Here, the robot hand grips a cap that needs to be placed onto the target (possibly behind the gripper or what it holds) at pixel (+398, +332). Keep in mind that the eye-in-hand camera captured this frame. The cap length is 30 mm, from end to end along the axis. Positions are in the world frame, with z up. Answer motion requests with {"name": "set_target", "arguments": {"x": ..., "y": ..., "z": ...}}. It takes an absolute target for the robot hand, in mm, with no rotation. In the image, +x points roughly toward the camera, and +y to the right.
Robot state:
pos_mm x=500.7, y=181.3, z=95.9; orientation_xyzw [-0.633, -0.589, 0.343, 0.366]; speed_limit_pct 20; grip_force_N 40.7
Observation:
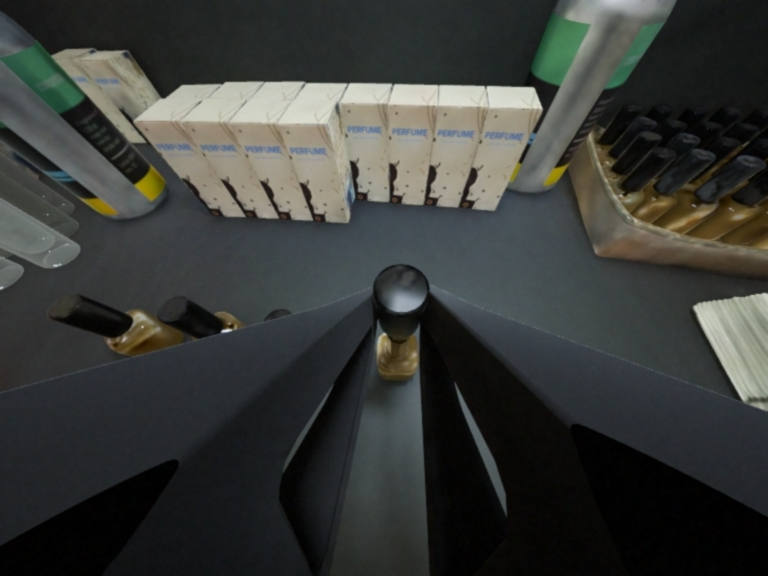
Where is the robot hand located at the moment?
x=500.7, y=181.3, z=95.9
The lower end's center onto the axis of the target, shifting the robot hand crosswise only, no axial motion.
{"name": "set_target", "arguments": {"x": 497.4, "y": 181.8, "z": 95.9}}
